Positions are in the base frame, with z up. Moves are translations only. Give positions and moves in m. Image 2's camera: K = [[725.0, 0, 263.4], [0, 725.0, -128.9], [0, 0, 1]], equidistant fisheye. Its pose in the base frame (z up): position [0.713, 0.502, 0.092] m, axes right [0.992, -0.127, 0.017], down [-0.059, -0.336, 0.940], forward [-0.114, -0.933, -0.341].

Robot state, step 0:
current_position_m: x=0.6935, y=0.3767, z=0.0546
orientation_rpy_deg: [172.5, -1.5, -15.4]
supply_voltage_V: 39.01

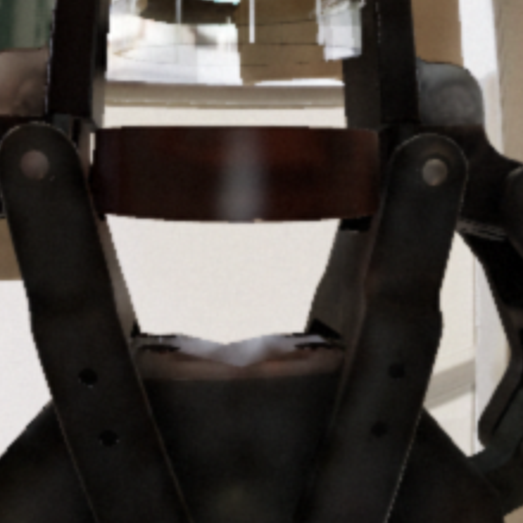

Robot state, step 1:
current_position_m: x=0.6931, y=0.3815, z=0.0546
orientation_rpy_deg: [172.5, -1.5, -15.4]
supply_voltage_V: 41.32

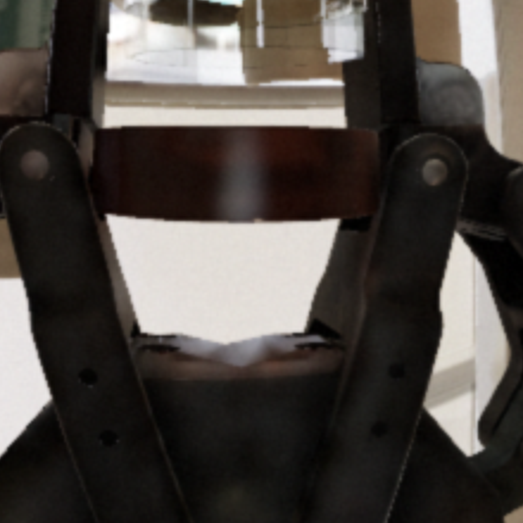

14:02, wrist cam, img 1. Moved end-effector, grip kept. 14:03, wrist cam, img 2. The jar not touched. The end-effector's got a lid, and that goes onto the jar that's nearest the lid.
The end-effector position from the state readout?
x=0.6931, y=0.3815, z=0.0546

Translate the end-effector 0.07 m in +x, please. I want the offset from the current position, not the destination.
x=0.0700, y=0.0000, z=0.0000

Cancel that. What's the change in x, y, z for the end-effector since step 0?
x=-0.0004, y=0.0048, z=0.0000
